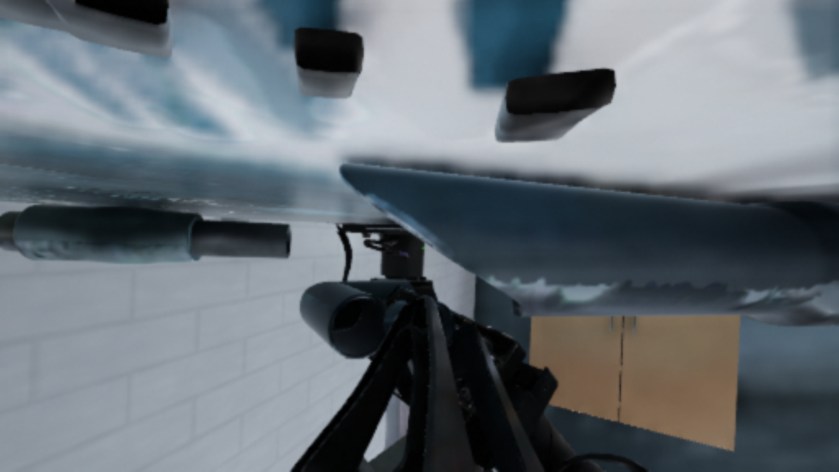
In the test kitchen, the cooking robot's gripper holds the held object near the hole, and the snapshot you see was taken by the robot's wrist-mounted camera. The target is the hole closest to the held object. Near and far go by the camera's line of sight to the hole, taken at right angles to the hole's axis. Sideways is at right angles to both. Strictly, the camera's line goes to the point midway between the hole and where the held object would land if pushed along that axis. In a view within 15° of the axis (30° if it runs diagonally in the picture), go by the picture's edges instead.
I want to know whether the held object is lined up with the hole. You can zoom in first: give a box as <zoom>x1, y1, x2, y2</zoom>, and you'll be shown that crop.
<zoom>260, 230, 480, 450</zoom>
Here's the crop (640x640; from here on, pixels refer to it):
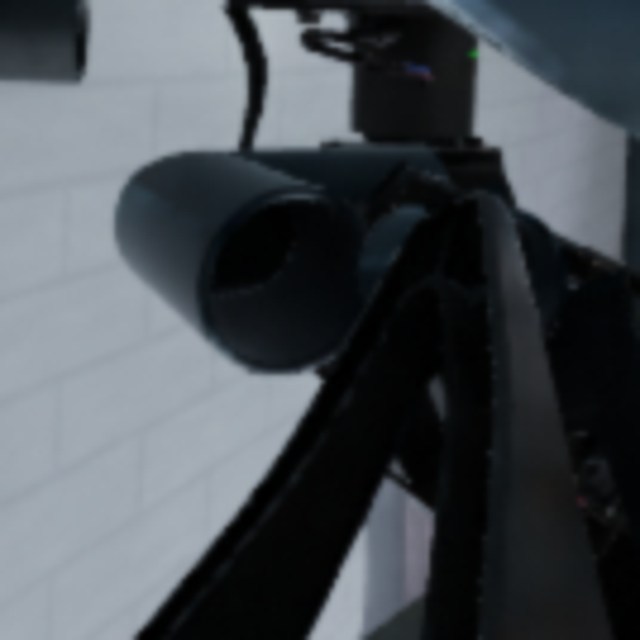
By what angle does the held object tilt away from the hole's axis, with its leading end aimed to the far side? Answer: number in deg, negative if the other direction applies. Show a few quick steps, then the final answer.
Leading end at [409, 271]
10 mm back along its center line: [449, 274]
If it were straight, that would be at [442, 286]
The difference has a component of 1.8 px to the far side
At about 5.91 px/mm, that's 1.8 / 5.91 = 0.3 mm
Its back end leans asin(0.3 / 10) = 2° that way, so its leading end points to the near side
Answer: -2
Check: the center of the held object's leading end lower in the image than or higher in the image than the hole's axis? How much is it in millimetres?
Higher, 9.2 mm
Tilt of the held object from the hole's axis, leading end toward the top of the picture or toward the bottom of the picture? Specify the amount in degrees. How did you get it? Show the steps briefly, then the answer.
Leading end at [409, 271]
10 mm back along its center line: [449, 274]
If it were straight, that would be at [442, 286]
The difference has a component of 14.4 px toward the top of the picture
At about 7.17 px/mm, that's 14.4 / 7.17 = 2.0 mm
Its back end leans asin(2.0 / 10) = 12° that way, so its leading end points toward the bottom of the picture
Answer: Down, 12 deg
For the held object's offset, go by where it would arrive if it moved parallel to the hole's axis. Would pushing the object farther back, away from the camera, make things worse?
Yes
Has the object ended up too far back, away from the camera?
Yes
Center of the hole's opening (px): [292, 281]
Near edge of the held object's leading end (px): [361, 244]
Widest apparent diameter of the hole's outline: 173 px
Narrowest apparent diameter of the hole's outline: 149 px
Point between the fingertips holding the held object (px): [527, 256]
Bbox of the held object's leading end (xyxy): [355, 207, 458, 336]
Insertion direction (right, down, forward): [-0.51, -0.01, 0.86]
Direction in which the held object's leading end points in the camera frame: [-0.62, 0.14, 0.77]
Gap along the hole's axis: 3.9 mm
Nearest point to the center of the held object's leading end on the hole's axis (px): [303, 288]
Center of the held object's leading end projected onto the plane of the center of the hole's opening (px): [397, 265]
